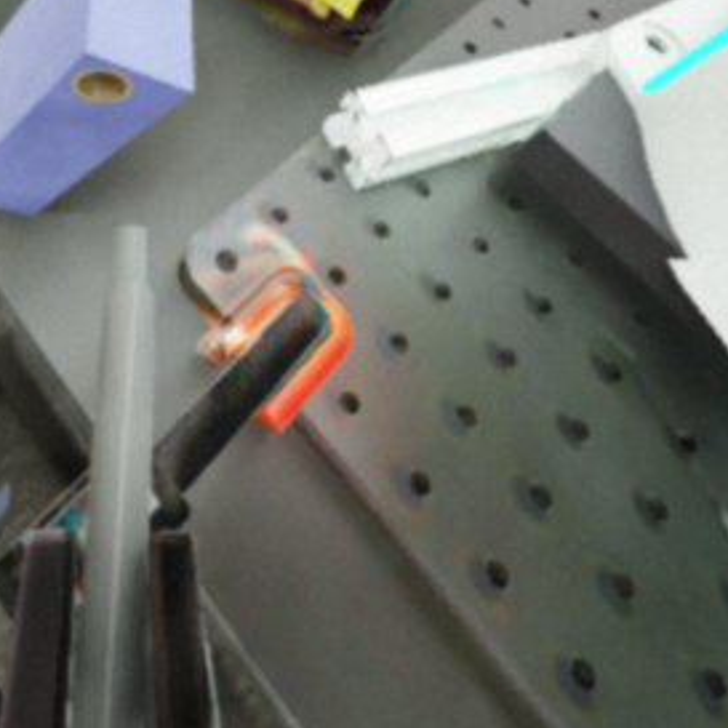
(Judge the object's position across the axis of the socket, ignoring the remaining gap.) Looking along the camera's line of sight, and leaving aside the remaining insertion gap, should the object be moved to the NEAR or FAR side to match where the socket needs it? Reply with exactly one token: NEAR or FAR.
NEAR
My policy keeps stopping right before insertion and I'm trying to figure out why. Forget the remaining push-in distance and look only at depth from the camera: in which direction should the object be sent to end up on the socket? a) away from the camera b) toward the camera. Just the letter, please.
b
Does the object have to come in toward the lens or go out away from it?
in
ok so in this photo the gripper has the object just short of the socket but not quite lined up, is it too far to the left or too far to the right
too far to the right
